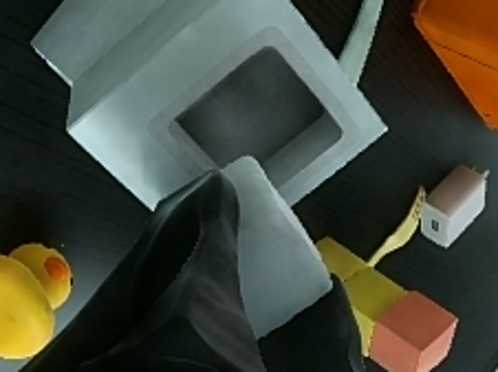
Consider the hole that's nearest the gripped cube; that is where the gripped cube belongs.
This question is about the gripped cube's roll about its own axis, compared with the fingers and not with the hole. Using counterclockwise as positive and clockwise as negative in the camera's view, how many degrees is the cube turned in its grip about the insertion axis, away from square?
-9°
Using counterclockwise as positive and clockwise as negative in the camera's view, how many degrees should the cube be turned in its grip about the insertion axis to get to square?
+9°
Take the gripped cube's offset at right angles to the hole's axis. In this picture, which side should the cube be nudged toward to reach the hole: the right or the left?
It should be nudged toward the right.
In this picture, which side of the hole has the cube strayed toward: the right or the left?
It has strayed toward the left.
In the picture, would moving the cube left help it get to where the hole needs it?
No
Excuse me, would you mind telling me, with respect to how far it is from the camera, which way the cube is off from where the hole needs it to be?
Too far from the camera
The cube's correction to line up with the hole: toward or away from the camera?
Toward
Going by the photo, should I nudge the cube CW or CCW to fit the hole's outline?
Nudge it 7° CCW.
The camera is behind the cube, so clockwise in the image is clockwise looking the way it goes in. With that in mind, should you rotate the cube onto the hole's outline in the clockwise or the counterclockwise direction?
Rotate it in the counterclockwise direction.
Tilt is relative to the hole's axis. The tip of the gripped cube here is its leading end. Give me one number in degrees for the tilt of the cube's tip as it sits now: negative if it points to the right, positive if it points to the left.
+4°
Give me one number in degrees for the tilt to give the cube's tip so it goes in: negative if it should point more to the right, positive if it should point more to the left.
-4°
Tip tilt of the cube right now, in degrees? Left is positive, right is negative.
+4°
